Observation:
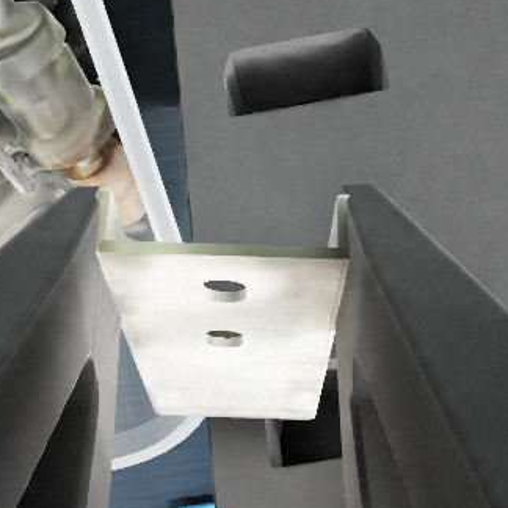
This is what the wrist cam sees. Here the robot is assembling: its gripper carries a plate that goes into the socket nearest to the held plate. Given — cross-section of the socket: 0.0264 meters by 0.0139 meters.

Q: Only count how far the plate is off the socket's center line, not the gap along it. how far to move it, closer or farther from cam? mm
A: closer, 5 mm
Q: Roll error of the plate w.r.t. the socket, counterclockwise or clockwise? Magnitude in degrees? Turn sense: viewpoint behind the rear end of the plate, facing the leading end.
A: 9° clockwise
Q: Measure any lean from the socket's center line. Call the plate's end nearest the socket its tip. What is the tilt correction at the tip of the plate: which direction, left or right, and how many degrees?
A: Right, 7°
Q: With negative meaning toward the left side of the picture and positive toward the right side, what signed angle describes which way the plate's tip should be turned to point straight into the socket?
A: +7°
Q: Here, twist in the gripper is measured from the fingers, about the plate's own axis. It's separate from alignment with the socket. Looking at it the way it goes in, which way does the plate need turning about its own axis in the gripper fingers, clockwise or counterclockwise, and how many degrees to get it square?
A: 3° counterclockwise
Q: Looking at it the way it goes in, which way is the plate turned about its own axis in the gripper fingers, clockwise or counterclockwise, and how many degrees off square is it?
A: 3° clockwise
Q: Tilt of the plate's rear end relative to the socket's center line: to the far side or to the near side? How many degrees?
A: 8° to the near side
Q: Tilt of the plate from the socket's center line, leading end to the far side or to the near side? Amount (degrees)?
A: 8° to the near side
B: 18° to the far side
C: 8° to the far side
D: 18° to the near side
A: C
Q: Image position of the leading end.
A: (236, 387)
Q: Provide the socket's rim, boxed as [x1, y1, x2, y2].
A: [263, 343, 467, 467]
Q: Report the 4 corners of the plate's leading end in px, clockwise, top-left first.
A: (159, 356), (315, 361), (315, 420), (154, 415)
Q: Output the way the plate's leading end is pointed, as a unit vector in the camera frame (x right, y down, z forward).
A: [-0.01, 0.43, 0.90]
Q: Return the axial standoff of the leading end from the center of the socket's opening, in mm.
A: 7
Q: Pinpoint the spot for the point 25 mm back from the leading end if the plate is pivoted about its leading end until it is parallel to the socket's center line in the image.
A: (197, 307)
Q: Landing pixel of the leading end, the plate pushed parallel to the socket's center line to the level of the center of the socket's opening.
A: (244, 405)
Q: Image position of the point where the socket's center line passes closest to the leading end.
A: (358, 384)
